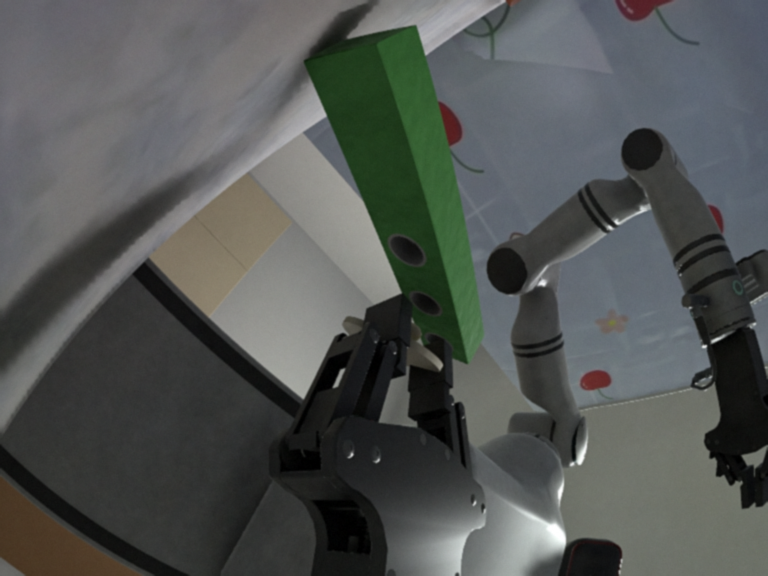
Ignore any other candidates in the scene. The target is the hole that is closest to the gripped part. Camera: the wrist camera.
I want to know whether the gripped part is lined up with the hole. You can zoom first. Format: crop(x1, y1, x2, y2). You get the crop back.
crop(360, 270, 460, 370)
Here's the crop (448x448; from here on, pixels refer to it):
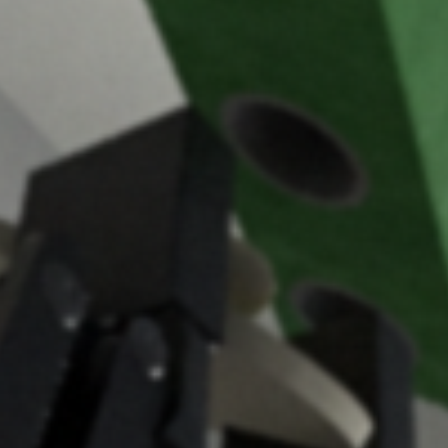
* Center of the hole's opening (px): [293, 152]
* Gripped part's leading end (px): [232, 241]
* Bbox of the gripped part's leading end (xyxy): [184, 211, 280, 271]
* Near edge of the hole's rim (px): [312, 122]
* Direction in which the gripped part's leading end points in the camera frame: [0.49, -0.79, 0.37]
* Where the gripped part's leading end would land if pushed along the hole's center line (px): [292, 151]
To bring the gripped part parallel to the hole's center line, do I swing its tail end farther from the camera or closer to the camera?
Closer
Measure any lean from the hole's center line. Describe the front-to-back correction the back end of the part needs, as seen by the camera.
Leaning toward the camera
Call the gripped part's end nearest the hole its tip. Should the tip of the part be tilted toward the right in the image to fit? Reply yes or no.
yes
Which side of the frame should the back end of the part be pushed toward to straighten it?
Left
